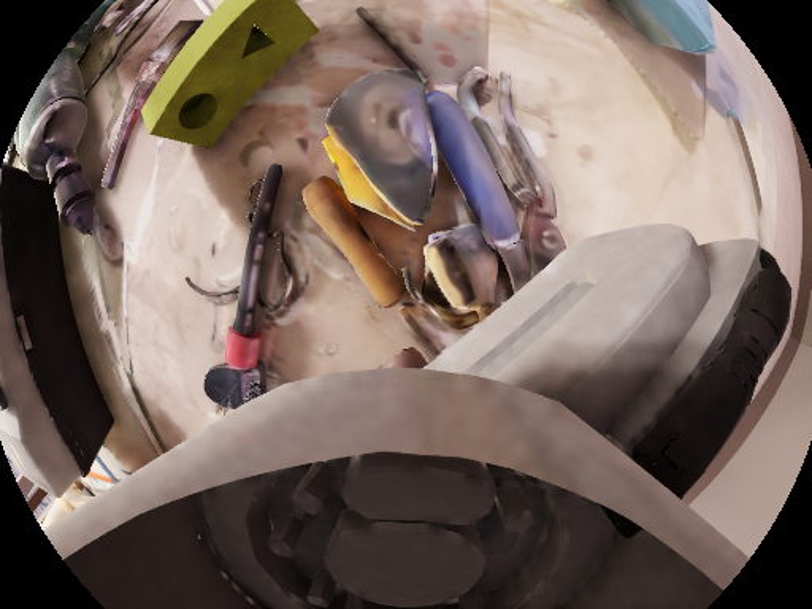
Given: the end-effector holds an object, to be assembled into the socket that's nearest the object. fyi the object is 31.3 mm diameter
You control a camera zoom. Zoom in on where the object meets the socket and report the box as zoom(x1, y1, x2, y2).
zoom(0, 0, 500, 500)
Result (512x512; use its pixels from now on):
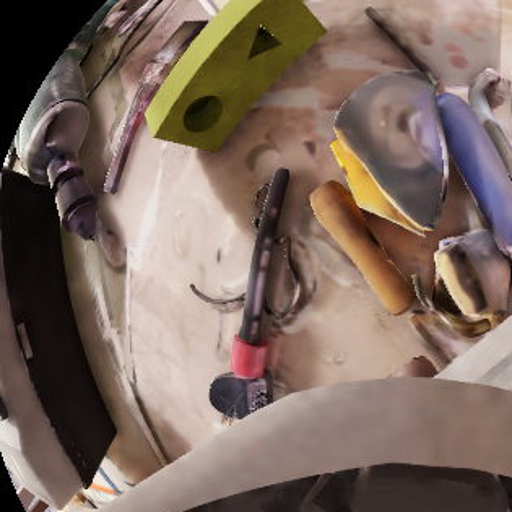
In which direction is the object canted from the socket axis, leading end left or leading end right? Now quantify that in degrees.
Right, 3 degrees
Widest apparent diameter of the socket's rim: 45 px
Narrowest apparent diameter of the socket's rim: 31 px
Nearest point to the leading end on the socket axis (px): (389, 377)
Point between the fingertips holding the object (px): (425, 398)
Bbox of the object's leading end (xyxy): [379, 353, 419, 383]
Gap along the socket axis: 23.14 cm
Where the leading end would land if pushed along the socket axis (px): (210, 109)
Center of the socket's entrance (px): (203, 114)
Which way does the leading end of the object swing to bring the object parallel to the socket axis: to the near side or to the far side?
Near side
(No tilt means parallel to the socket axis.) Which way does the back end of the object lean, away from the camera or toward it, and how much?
Toward the camera, 16 degrees.
